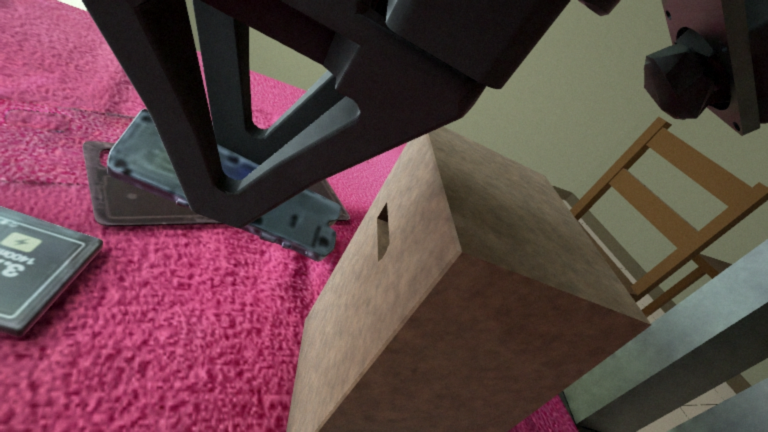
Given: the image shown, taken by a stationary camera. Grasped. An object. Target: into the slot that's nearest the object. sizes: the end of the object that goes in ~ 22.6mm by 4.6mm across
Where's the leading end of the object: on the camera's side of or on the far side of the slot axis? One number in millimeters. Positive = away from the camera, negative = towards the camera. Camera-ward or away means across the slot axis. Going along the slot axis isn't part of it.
-8.6
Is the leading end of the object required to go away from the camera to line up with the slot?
Yes
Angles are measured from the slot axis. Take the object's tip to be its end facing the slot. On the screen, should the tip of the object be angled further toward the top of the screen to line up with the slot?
Yes
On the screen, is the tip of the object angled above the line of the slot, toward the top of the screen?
No
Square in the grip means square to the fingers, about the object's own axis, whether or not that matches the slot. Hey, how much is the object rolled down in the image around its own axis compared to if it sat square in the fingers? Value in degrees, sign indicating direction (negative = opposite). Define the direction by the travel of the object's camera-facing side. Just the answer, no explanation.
+14
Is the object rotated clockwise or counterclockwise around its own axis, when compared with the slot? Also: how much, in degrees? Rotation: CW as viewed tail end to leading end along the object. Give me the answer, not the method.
22° clockwise
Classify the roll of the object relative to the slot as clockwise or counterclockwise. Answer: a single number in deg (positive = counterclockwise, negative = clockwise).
-22
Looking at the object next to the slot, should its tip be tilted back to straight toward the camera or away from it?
Its tip should be tilted back toward the camera.
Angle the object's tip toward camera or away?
toward
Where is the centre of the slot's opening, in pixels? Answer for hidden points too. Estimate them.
[382, 231]
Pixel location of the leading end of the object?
[336, 235]
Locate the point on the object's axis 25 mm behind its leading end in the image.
[264, 203]
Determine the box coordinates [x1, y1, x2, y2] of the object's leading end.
[326, 209, 345, 261]
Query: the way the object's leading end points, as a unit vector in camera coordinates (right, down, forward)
[0.84, 0.41, 0.35]
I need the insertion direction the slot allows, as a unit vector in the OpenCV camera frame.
[0.89, 0.35, 0.28]
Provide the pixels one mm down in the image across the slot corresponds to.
2.7
